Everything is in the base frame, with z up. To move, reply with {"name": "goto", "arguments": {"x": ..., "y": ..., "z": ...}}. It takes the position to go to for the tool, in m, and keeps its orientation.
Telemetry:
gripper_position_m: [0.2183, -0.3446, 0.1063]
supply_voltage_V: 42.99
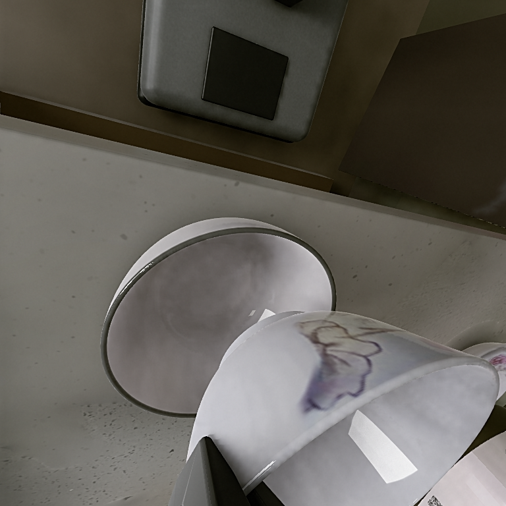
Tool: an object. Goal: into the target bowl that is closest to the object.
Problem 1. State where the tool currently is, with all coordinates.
[0.2183, -0.3446, 0.1063]

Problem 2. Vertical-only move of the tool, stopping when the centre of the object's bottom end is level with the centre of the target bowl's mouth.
{"name": "goto", "arguments": {"x": 0.2183, "y": -0.3446, "z": 0.0983}}

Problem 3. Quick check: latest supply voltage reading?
42.99 V
